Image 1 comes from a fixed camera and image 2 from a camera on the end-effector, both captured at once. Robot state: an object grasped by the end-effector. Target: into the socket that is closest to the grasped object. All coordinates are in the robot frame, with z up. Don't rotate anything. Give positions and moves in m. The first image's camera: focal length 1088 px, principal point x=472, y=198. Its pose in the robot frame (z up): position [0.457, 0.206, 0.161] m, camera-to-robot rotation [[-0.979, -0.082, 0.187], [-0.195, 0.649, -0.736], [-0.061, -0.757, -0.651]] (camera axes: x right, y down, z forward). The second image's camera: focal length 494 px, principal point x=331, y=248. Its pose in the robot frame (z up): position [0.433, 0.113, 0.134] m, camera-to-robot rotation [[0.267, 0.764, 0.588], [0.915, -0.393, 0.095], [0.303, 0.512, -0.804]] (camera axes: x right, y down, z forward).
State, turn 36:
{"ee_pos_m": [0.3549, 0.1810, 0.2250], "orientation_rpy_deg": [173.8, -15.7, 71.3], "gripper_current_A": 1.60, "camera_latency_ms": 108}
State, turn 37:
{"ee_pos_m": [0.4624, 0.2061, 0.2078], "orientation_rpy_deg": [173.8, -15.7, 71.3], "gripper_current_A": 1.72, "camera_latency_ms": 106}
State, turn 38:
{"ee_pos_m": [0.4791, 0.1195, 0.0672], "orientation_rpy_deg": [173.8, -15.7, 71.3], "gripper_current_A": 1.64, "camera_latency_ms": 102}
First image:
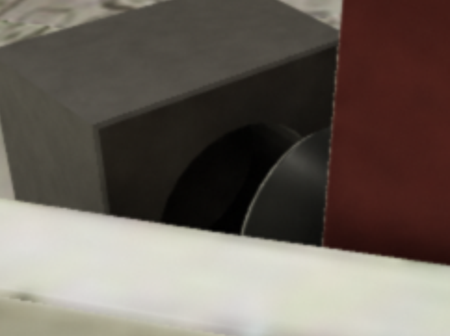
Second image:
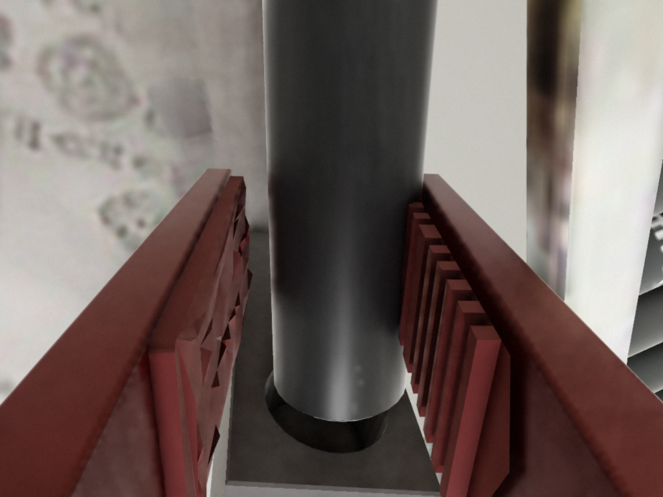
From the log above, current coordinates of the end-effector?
[0.4791, 0.1195, 0.0672]
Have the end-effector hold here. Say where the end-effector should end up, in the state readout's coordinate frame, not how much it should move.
[0.4791, 0.1195, 0.0672]
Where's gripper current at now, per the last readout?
1.64 A
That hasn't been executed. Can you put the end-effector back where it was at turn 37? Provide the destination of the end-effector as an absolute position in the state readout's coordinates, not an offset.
[0.4624, 0.2061, 0.2078]
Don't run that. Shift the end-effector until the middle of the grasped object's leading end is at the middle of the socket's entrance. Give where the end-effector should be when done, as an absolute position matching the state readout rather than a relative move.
[0.4881, 0.1160, 0.0622]
